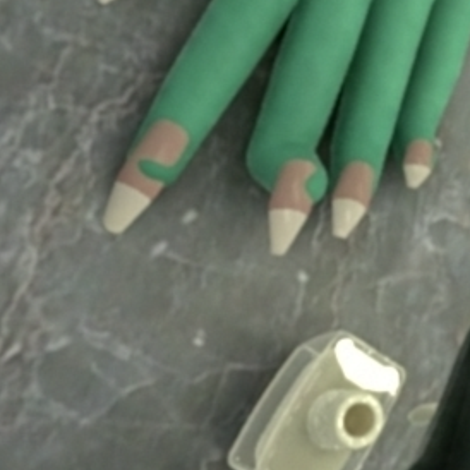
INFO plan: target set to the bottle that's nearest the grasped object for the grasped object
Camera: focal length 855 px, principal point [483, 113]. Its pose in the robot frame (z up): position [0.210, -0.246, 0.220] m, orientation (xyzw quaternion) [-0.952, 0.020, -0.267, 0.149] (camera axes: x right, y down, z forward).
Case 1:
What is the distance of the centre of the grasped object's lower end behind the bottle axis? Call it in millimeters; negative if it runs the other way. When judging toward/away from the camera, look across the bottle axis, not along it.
1.8
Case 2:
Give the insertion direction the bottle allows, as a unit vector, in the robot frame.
[0.00, 0.00, -1.00]
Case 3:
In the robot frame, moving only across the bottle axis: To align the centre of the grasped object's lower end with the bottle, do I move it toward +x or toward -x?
-x
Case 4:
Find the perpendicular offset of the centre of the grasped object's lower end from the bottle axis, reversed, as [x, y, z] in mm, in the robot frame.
[-1.8, -0.4, 0.0]
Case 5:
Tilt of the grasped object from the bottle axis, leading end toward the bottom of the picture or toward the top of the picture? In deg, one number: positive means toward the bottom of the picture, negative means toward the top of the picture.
3
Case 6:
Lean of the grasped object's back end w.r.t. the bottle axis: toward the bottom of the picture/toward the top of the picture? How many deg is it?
3 deg up
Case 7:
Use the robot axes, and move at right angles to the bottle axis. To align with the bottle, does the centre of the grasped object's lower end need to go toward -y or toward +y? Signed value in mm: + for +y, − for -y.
-0.4
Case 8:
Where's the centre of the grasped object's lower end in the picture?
[414, 416]
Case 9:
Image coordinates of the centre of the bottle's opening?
[359, 419]
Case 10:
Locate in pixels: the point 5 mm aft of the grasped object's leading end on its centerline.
[427, 414]
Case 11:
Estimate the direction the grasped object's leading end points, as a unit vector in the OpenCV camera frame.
[-0.55, 0.34, 0.77]
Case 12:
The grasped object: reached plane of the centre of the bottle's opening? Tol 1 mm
No
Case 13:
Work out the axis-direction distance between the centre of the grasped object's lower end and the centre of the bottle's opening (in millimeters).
22.1
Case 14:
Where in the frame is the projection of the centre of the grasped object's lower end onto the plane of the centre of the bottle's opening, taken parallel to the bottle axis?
[367, 416]
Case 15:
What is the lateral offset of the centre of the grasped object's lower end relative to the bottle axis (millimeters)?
1.9
